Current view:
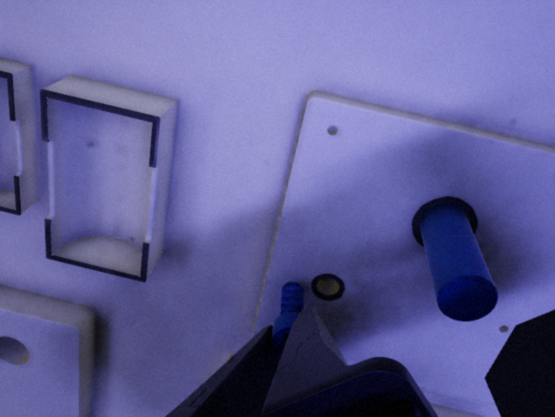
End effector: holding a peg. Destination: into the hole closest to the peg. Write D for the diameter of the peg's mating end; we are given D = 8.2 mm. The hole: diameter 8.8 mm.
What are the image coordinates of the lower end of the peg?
[292, 290]

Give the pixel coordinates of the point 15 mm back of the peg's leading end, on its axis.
[292, 315]

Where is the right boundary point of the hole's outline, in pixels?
[339, 288]

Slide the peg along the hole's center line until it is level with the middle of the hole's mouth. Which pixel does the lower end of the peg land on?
[293, 284]

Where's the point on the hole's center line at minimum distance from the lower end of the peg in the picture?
[327, 293]

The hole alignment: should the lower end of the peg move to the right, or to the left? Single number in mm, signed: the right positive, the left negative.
13

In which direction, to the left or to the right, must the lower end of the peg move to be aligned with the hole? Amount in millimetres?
right, 13 mm

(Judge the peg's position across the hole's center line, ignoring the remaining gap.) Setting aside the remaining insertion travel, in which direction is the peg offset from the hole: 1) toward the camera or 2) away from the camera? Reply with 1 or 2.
2

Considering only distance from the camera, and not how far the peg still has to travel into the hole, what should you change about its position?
Move it closer to the camera
